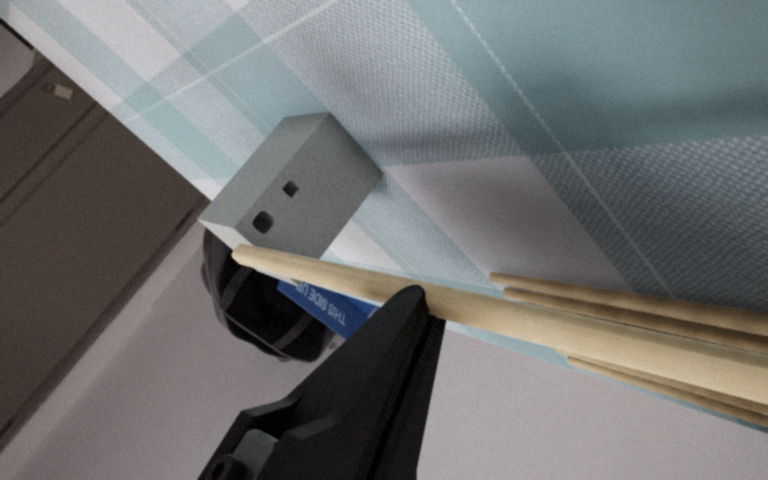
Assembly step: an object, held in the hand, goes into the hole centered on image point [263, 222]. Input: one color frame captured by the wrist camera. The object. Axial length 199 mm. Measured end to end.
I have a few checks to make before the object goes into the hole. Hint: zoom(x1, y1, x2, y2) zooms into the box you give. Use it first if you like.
zoom(120, 160, 300, 340)
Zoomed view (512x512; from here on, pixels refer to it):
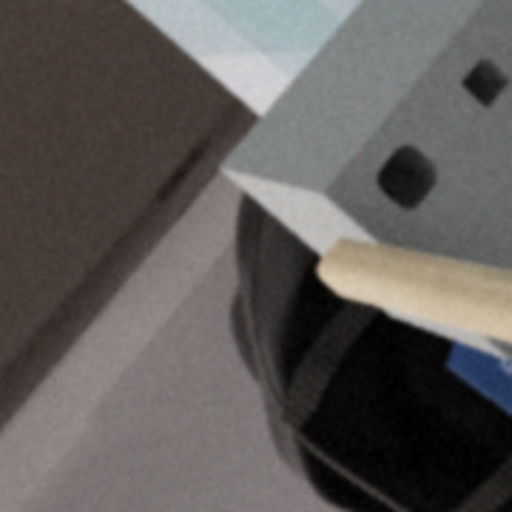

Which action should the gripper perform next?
Swing the object's tail end 2 degrees toward the bottom of the picture, pivoting on its leading end. Move the object 11.7 mm toward the top of the picture and 9.3 mm further from the camera. Then slide it straight in.
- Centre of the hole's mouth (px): (407, 177)
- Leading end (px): (344, 267)
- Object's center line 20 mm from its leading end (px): (416, 284)
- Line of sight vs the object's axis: 21 degrees

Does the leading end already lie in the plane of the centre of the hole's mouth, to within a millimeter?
No
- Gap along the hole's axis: 11.2 mm
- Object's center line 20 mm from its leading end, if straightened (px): (420, 292)
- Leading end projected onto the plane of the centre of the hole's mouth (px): (307, 254)
